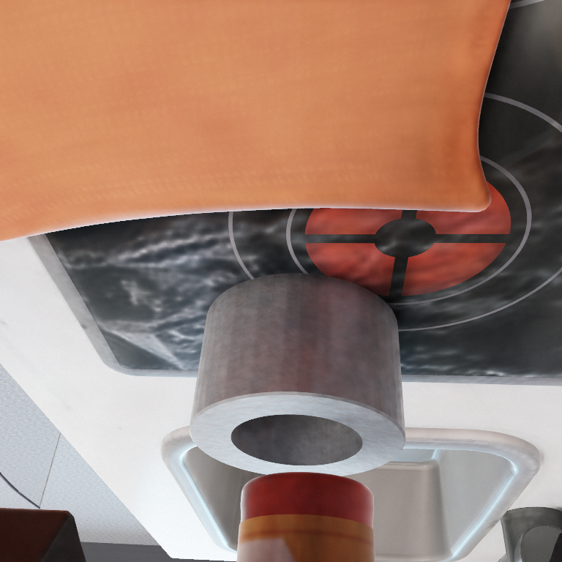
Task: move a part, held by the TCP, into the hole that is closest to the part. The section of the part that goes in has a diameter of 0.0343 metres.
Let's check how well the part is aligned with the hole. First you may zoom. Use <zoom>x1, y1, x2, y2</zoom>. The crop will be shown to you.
<zoom>120, 252, 430, 562</zoom>
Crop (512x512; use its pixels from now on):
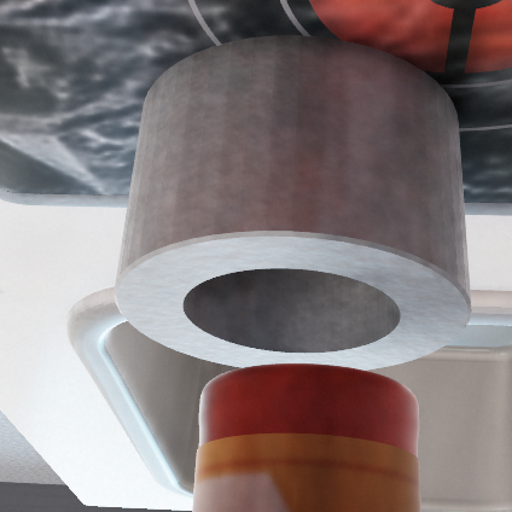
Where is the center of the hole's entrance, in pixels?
(291, 314)
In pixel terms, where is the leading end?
(309, 389)
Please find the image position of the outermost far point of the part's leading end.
(307, 415)
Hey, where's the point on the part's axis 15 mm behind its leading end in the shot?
(306, 491)
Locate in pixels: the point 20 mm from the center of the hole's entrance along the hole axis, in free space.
(285, 435)
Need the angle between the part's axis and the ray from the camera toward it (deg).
75.0 degrees
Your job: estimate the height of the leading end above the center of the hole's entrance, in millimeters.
14 mm
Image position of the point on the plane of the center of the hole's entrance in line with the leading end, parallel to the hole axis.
(311, 306)
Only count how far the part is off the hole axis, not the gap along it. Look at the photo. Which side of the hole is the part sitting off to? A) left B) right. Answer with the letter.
B
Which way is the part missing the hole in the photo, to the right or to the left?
It's missing it to the right.
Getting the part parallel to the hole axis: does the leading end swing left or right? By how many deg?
Right, 0.2 degrees
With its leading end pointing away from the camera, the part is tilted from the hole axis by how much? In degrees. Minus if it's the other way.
-2.8
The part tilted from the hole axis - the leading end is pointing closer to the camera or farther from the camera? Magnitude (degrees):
Closer, 2.8 degrees
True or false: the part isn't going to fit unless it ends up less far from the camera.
False
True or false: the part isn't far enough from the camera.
True
